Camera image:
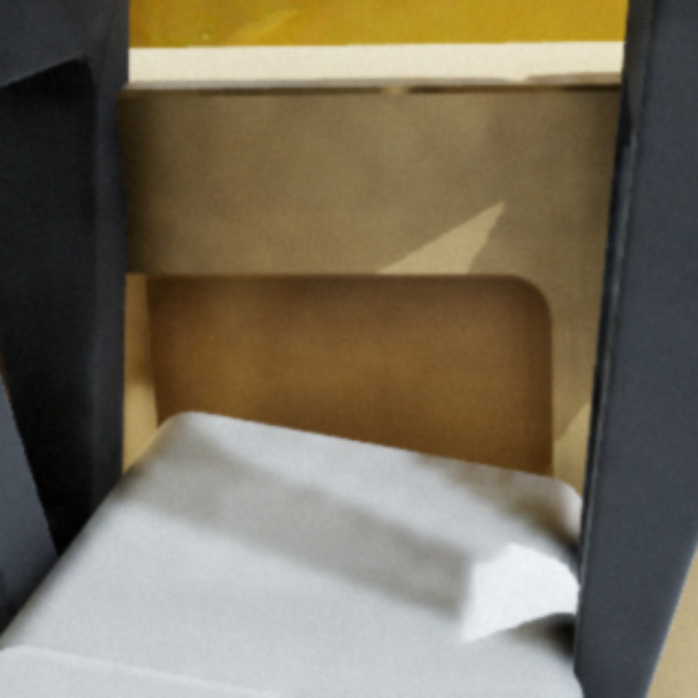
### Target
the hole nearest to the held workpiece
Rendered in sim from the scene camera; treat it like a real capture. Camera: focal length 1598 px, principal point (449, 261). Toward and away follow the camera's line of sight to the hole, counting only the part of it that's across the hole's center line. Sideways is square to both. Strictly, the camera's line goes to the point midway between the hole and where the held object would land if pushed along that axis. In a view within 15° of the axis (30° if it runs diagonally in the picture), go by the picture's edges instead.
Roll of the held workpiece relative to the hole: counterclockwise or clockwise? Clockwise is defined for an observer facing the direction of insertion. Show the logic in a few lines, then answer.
Across its leading end, its midline runs from (145, 527) to (568, 607)
Matched to the hole, that would run from (144, 564) to (571, 571)
So it's rolled about 11° clockwise
=> clockwise
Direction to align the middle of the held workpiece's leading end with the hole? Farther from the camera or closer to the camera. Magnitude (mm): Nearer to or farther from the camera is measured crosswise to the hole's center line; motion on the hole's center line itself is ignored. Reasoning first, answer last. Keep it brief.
Leading end at (355, 567), hole at (316, 423)
Gap along the axis ≈ 1.4 mm
Pushed straight in, it lands at (357, 561)
Its miss has a component of 113.2 px farther from the camera
Scale that way ≈ 9.03 px/mm
Offset = 113.2 / 9.03 = 12.5 mm
=> closer, 12.5 mm
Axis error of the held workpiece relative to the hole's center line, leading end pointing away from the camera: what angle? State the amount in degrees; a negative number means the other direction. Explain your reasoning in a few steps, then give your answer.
If it were straight, the held workpiece would be seen about 28° from end-on
It's seen about 27° from end-on
Its tail end leans 28 - 27 = 1° closer to the camera, so its leading end points farther from the camera
=> +1
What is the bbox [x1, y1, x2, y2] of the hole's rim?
[73, 273, 554, 570]
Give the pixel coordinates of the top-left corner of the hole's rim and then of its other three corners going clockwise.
(73, 273), (551, 273), (554, 570), (99, 562)
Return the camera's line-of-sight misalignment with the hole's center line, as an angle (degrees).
23 degrees
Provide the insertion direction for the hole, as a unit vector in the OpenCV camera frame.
[0.09, -0.27, 0.96]
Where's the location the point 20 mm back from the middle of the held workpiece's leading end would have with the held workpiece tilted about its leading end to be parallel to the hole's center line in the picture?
(322, 668)
